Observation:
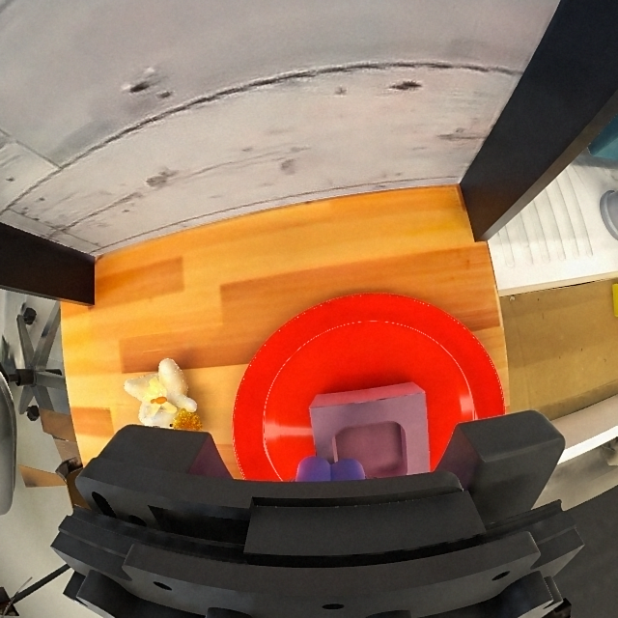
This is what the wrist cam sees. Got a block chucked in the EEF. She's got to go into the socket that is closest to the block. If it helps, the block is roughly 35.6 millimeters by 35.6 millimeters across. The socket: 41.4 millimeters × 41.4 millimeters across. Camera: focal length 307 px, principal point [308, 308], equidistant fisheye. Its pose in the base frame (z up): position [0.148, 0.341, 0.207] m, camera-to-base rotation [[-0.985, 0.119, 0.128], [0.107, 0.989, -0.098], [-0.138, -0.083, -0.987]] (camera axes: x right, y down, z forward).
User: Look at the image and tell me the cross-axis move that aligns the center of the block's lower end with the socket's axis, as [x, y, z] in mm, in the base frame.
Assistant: [-24.2, -11.3, 0.0]
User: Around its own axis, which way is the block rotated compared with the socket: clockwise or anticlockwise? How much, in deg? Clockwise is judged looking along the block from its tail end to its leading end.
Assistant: clockwise, 12.5°
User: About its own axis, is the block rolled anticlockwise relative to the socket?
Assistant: no
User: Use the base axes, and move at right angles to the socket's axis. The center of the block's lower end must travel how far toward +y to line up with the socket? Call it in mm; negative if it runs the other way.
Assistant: -11.3
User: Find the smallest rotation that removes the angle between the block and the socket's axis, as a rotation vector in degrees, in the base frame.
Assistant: [-1, 5, 0]
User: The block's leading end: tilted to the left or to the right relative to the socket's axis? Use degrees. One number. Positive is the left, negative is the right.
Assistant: 5.4
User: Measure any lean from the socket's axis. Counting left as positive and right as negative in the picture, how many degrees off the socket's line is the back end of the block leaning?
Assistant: -5.4°
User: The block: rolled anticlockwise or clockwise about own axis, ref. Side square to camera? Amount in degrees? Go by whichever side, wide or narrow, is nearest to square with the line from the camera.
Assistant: clockwise, 7.8°
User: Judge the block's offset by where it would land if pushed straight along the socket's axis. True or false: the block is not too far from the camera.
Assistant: False
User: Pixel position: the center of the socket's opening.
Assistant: [370, 457]
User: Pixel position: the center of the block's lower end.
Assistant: [328, 485]
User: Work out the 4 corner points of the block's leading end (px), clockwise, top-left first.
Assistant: [299, 453], [365, 458], [356, 513], [294, 508]
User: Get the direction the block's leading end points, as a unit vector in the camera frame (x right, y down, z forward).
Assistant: [0.05, 0.11, 0.99]
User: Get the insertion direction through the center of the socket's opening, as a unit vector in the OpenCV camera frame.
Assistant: [0.14, 0.08, 0.99]
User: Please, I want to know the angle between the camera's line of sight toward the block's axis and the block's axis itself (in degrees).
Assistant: 26.5°
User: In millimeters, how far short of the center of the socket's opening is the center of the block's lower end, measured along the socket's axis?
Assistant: 9.6 mm
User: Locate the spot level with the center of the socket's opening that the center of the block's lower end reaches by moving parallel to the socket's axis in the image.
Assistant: [330, 477]
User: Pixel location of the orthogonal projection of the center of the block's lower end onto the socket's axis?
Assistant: [371, 463]
